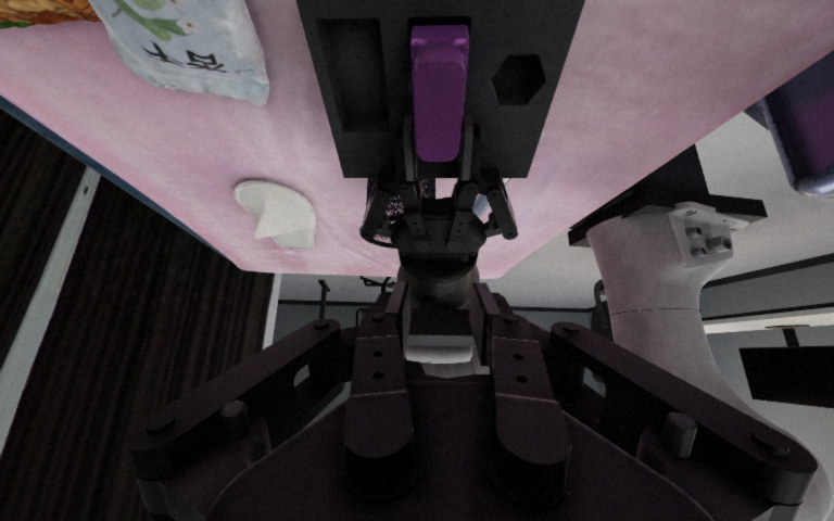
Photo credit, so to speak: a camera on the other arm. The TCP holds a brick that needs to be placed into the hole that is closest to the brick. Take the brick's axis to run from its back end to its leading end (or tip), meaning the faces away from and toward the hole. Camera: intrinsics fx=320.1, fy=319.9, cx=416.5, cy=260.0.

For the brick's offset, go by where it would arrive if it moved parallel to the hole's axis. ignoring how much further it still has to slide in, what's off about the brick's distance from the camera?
it's too far
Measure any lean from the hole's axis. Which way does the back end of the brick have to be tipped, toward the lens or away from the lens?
Away from the lens
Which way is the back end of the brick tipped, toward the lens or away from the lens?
Toward the lens
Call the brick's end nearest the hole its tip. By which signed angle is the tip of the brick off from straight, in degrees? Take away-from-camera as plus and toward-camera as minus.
+2°
